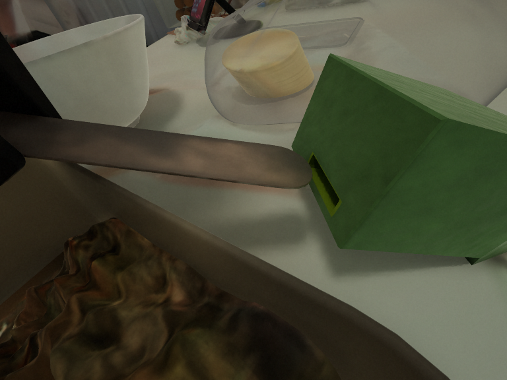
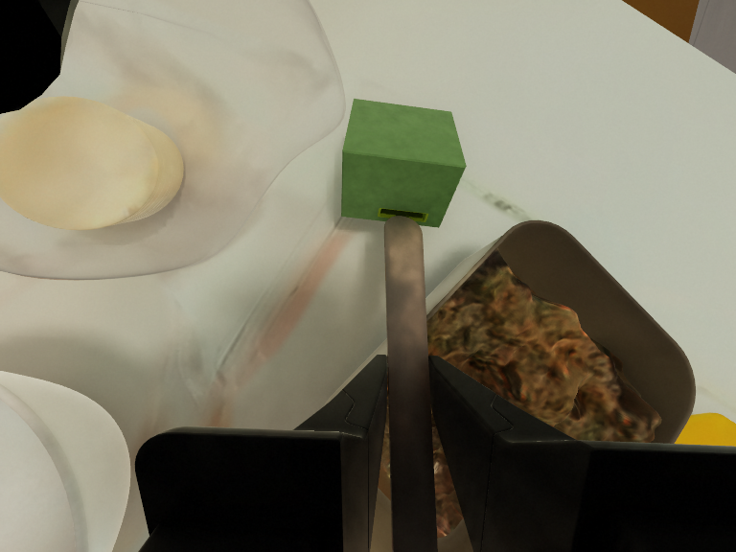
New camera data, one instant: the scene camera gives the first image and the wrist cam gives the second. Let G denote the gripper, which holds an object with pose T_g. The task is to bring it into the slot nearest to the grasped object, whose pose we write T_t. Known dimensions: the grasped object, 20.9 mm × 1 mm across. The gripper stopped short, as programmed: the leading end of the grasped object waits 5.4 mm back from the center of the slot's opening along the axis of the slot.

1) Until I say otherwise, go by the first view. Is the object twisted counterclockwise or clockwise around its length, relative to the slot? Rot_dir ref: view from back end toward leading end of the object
clockwise
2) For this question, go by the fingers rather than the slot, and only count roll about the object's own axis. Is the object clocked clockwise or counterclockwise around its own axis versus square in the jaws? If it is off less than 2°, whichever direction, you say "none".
clockwise
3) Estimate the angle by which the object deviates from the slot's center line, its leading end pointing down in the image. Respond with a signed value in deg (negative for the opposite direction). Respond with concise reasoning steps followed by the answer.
Leading end at (310, 168)
50 mm back along its center line: (151, 149)
If it were straight, that would be at (151, 143)
The difference has a component of 6.2 px down in the image
At about 3.56 px/mm, that's 6.2 / 3.56 = 1.7 mm
Its back end leans asin(1.7 / 50) = 2° that way, so its leading end points up in the image
Answer: -2
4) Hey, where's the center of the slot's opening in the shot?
(321, 180)
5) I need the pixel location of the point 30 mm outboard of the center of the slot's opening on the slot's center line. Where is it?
(237, 168)
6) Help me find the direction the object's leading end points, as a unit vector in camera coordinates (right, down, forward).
[0.97, 0.09, 0.24]
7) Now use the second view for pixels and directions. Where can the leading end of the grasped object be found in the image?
(402, 216)
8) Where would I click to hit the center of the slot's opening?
(402, 215)
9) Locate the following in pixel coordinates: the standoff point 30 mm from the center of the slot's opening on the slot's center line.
(403, 255)
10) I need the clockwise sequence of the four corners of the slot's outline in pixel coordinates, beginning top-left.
(381, 208), (426, 213), (423, 221), (379, 216)
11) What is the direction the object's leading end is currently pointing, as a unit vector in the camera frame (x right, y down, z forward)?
[0.05, -0.83, 0.55]
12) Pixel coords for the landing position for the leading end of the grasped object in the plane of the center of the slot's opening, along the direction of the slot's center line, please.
(402, 210)
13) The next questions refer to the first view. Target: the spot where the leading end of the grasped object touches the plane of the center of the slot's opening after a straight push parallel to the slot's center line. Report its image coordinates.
(324, 171)
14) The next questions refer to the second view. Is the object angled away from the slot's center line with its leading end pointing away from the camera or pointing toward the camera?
toward
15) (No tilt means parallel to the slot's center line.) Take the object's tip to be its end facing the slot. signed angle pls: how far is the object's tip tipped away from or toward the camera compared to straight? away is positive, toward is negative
-2°
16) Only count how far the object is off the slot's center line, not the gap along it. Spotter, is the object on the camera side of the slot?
Yes
